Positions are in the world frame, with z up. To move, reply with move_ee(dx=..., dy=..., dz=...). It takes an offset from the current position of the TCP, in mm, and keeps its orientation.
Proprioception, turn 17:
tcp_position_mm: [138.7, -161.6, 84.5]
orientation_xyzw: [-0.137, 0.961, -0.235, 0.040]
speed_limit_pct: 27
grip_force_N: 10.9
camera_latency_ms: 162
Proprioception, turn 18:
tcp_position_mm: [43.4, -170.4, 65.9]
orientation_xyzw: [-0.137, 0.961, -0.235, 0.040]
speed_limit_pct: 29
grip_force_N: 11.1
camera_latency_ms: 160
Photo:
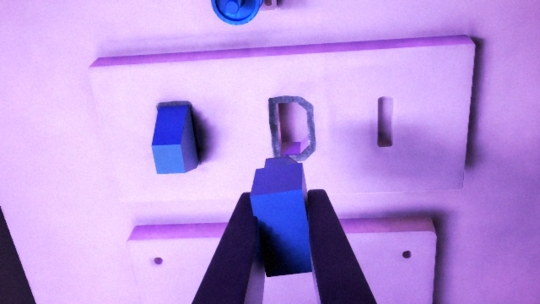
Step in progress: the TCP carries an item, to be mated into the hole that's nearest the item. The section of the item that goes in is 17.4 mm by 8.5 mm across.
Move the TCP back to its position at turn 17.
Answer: move_ee(dx=95.3, dy=8.8, dz=18.6)
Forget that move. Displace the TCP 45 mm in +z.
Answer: move_ee(dx=0.0, dy=0.0, dz=45.0)
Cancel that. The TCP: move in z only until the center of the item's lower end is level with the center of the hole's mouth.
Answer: move_ee(dx=0.0, dy=0.0, dz=-34.3)
